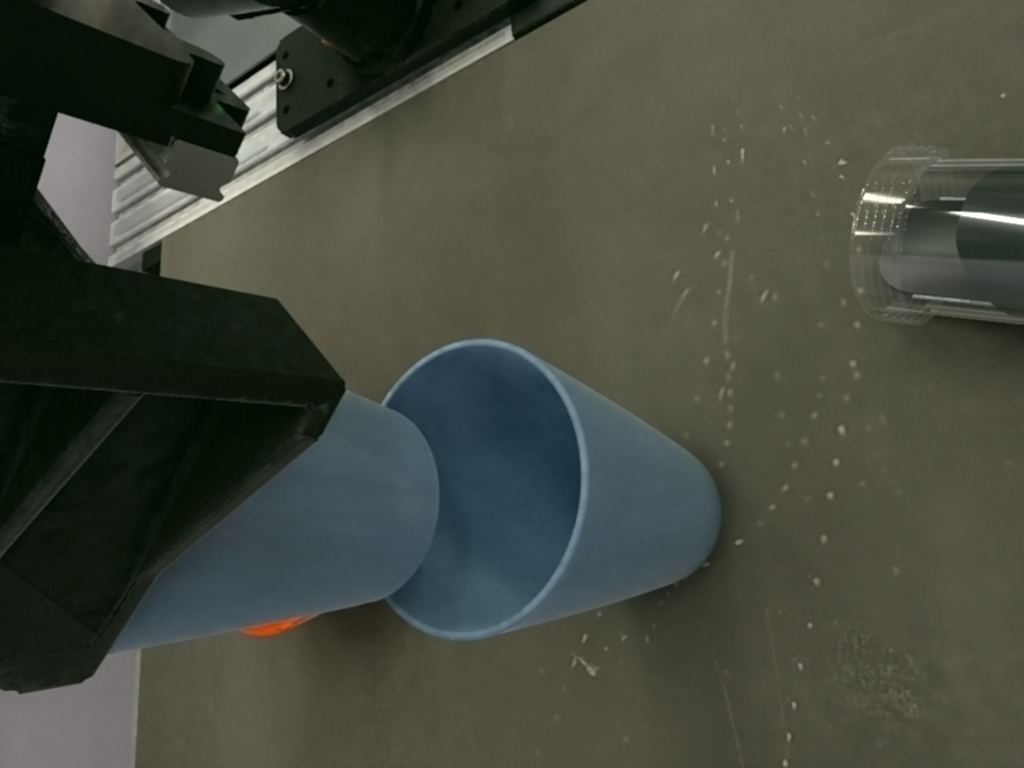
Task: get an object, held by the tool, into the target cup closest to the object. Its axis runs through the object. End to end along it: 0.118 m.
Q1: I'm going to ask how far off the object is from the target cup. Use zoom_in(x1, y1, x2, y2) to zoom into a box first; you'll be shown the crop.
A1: zoom_in(140, 190, 650, 700)
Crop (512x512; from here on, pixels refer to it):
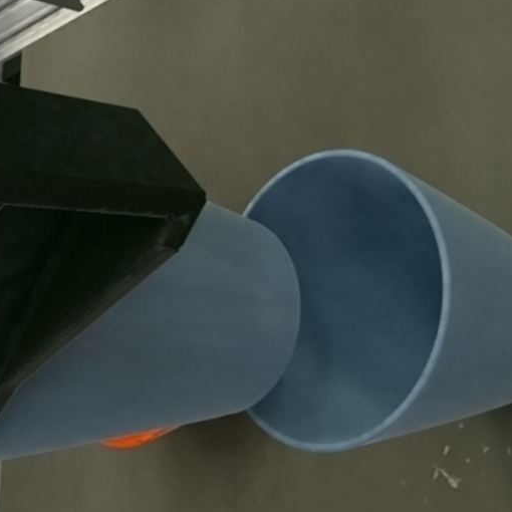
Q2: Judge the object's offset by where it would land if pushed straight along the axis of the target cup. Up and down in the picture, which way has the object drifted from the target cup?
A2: Down
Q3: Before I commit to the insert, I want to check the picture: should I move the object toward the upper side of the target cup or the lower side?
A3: Move it toward the upper side in the picture.
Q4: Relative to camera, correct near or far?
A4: Near
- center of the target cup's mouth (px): (319, 295)
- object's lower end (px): (227, 314)
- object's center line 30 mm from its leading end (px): (143, 306)
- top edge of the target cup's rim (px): (338, 155)
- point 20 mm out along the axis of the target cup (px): (272, 288)
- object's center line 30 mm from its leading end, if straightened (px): (142, 305)
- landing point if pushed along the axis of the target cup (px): (264, 318)
